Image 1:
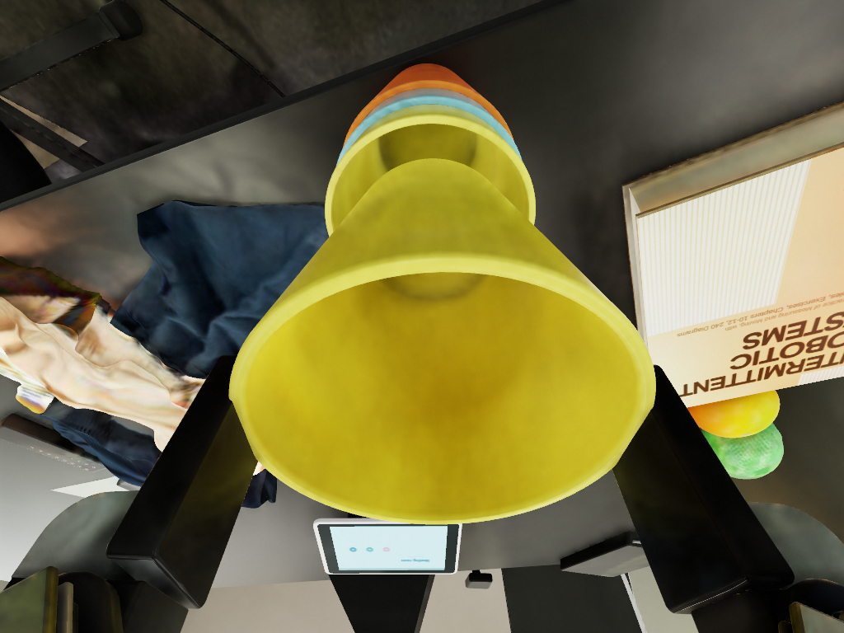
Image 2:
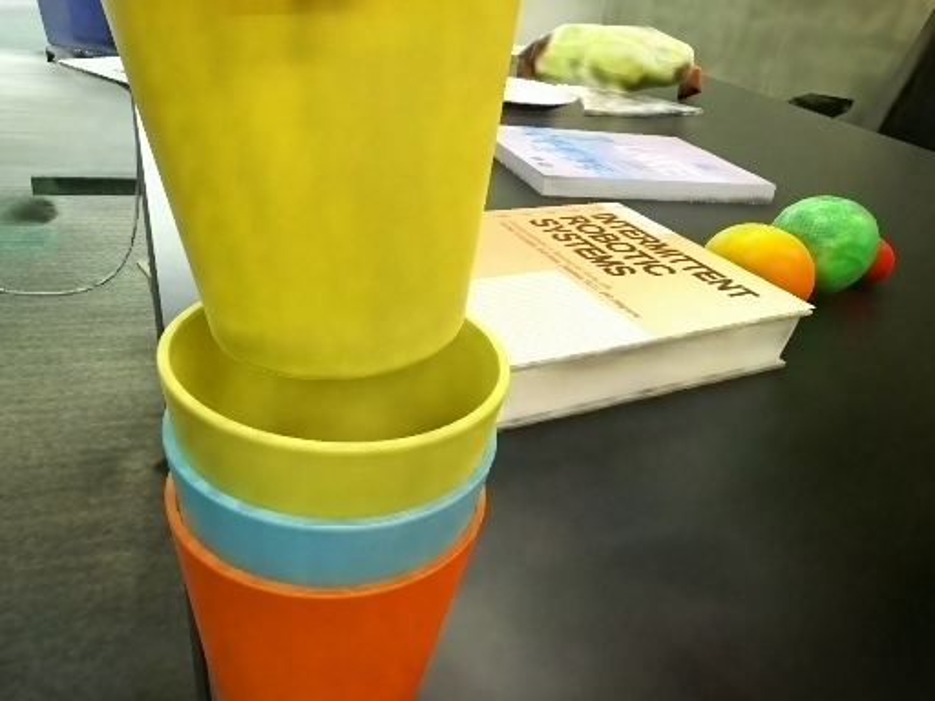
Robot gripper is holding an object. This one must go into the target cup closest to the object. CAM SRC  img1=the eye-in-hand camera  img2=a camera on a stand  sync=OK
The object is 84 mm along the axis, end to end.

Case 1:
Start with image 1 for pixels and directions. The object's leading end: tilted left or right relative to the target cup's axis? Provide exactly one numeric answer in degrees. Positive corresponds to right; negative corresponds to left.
0

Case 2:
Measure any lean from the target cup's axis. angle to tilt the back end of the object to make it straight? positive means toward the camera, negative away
-7°

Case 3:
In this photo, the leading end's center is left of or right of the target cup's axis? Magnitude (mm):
Right, 0.5 mm

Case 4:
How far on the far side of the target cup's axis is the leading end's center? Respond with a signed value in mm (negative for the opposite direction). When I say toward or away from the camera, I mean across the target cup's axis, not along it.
-0.4
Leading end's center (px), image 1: (431, 236)
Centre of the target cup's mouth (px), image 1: (430, 227)
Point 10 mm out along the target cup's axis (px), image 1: (430, 242)
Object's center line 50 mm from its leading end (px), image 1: (434, 323)
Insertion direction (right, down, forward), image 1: [0.00, -0.71, 0.70]
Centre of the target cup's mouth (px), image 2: (341, 346)
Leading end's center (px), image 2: (341, 319)
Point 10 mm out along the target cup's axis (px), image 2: (343, 307)
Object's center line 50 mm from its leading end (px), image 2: (325, 90)
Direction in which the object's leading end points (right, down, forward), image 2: [-0.02, 0.87, 0.49]
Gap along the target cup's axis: 6.7 mm
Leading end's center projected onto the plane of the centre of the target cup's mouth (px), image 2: (339, 345)
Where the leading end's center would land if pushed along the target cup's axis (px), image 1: (431, 226)

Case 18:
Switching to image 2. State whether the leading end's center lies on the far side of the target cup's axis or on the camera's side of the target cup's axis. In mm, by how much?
Far side, 0.5 mm
